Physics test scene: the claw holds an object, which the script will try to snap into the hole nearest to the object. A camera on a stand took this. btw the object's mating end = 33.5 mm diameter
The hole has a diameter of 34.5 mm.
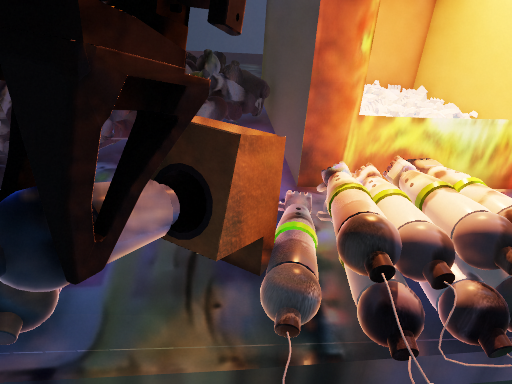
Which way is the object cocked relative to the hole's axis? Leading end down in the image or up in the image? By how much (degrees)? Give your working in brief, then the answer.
Leading end at (162, 205)
50 mm back along its center line: (75, 229)
If it were straight, that would be at (76, 224)
The difference has a component of 5.1 px down in the image
At about 2.6 px/mm, that's 5.1 / 2.6 = 2.0 mm
Its rear end leans asin(2.0 / 50) = 2° that way, so its leading end points up in the image
Final answer: up, 2°
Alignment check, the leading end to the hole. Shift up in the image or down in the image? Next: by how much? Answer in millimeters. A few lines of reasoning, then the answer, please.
Leading end at (162, 205), hole at (179, 201)
Gap along the axis ≈ 14.4 mm
Pushed straight in, it lands at (180, 201)
Its miss has a component of 0.3 px up in the image
Scale that way ≈ 1.85 px/mm
Offset = 0.3 / 1.85 = 0.2 mm
Final answer: down, 0.2 mm
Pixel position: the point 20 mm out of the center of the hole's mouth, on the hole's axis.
(154, 207)
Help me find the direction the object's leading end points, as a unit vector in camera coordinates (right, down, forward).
[0.45, -0.15, 0.88]
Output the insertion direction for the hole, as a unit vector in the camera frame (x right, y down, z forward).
[0.43, -0.11, 0.89]
